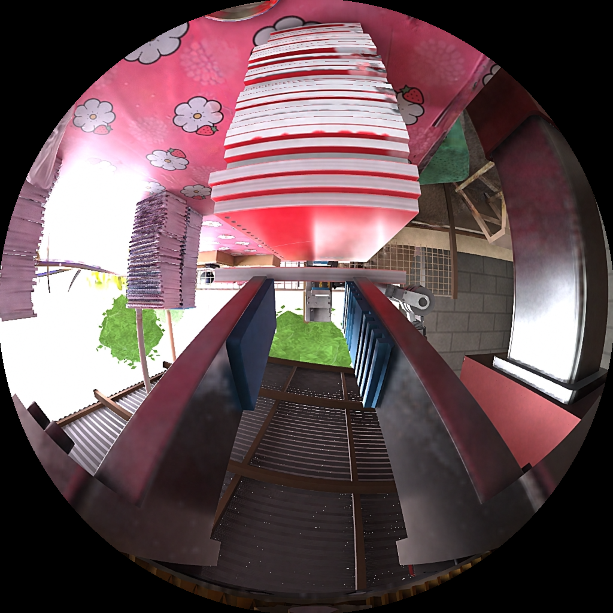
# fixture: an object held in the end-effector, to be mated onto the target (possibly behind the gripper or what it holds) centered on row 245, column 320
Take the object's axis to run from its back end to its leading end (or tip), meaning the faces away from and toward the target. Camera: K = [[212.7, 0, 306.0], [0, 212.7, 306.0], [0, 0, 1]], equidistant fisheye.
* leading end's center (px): (309, 269)
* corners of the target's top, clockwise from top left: (212, 214), (420, 212), (366, 262), (282, 260)
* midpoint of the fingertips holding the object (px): (309, 303)
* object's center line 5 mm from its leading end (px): (309, 276)
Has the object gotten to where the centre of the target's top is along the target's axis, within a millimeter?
no
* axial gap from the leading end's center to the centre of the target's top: 15.1 mm
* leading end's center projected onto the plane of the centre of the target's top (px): (309, 248)
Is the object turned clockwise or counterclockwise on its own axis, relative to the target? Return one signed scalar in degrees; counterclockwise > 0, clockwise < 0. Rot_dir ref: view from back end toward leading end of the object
-6.7
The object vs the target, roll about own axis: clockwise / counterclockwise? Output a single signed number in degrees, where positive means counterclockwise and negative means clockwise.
-6.7
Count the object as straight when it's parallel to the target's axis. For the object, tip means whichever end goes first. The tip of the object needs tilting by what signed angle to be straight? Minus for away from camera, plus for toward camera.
-5.5°
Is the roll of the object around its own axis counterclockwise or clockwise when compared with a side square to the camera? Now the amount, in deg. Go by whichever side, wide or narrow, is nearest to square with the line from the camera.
0.7 degrees clockwise
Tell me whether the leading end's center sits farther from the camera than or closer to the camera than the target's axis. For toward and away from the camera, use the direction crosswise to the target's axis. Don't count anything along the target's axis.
farther
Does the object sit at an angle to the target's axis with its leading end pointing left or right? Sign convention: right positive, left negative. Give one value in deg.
-0.6
